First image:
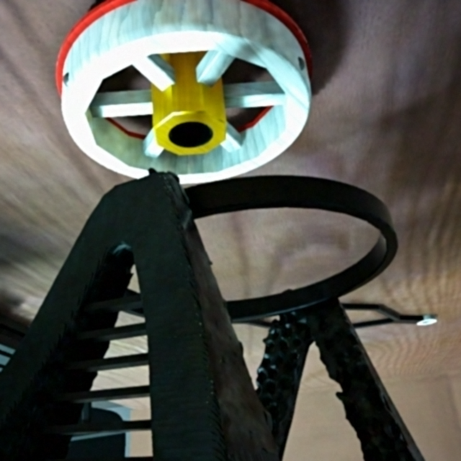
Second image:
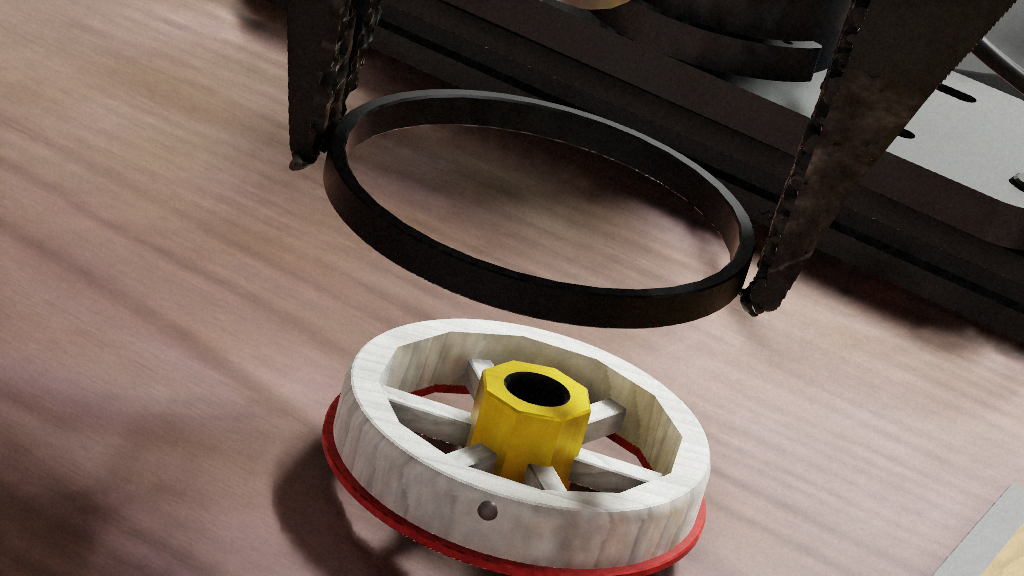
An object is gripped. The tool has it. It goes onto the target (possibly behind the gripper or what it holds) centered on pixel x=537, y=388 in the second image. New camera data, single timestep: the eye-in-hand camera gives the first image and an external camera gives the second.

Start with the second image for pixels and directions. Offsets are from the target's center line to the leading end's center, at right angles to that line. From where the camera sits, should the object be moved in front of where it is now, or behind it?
behind
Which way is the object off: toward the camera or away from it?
Toward the camera, 7 mm.
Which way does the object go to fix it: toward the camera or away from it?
Away from the camera, 7 mm.
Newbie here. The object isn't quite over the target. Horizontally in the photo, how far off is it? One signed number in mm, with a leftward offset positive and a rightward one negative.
+8 mm
